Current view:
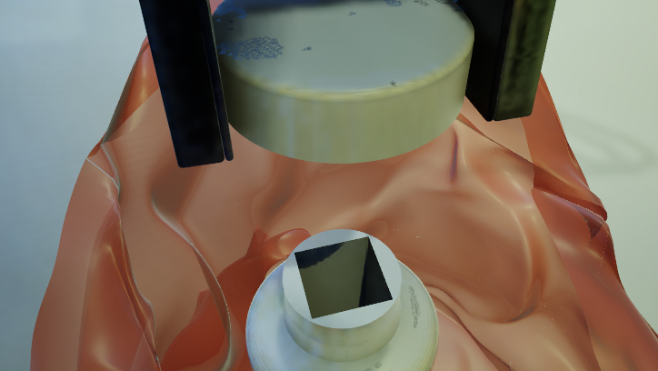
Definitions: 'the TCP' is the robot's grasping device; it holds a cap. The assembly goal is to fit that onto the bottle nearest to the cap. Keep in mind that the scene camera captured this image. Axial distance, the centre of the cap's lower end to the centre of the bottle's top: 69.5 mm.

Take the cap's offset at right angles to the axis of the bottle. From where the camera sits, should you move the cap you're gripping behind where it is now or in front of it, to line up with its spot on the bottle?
Behind
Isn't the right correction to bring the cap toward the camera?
No
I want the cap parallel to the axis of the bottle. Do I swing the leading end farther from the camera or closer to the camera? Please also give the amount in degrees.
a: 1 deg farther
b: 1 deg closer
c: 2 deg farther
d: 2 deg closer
c
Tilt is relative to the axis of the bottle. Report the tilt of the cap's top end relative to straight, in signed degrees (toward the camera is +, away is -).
-2°
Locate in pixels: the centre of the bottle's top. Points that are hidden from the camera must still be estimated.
(341, 275)
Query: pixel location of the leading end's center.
(341, 82)
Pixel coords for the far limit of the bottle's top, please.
(341, 228)
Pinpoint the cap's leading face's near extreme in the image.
(341, 163)
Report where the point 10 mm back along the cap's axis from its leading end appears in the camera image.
(340, 25)
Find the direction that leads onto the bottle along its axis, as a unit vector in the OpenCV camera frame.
[0.00, 0.71, 0.71]
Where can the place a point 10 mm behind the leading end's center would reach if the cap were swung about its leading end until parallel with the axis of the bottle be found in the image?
(340, 27)
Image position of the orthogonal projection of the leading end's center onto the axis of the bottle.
(340, 44)
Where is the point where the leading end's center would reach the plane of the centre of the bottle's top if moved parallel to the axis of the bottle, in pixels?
(342, 312)
